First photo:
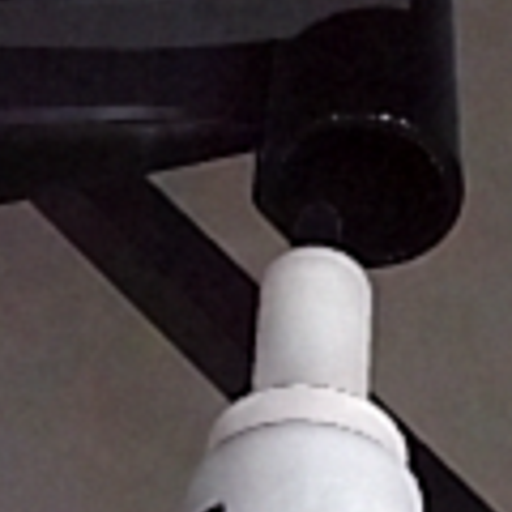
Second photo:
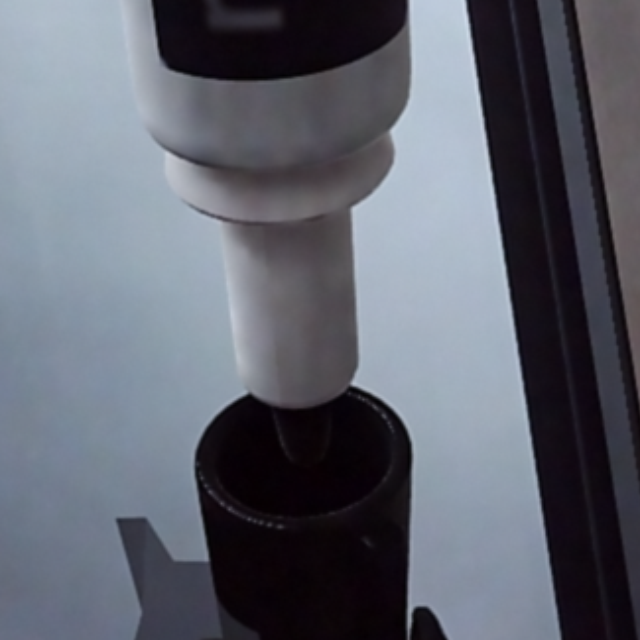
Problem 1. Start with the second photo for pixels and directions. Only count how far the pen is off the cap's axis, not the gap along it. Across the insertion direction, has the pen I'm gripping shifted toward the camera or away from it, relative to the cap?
It has shifted toward the camera.
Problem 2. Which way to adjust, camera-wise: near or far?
Far.
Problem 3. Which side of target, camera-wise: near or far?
Near.
